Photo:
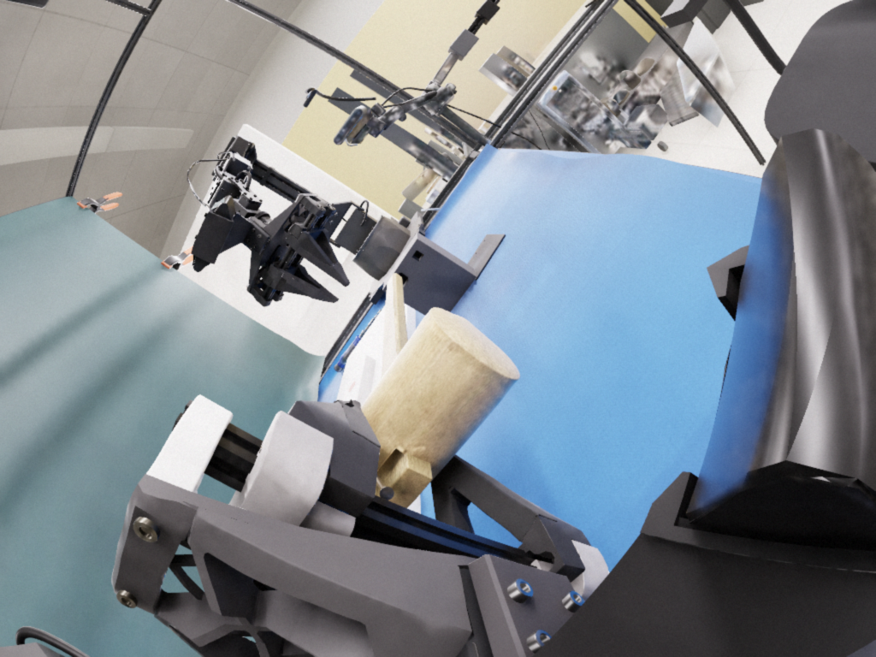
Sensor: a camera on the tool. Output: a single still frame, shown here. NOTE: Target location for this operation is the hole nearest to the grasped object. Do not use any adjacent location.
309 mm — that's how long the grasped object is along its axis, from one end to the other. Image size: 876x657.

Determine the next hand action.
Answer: Swing the grasped object's tail end 3° to the left and 6° further from the camera, pivoting on its leading end. Shift the grasped object 0.60 cm to the right and 0.88 cm further from the camera. Then slide it straight in.

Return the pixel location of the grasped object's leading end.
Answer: (394, 281)

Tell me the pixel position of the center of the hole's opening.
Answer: (400, 281)

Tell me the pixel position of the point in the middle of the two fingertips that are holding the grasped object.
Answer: (395, 433)

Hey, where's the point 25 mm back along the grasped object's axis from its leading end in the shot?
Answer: (394, 287)

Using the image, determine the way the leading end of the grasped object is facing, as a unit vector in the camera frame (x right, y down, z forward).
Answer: [-0.10, -0.36, 0.93]

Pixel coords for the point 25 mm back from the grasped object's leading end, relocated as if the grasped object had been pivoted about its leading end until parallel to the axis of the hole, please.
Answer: (393, 290)

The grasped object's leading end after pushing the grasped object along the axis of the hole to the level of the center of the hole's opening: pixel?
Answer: (396, 273)
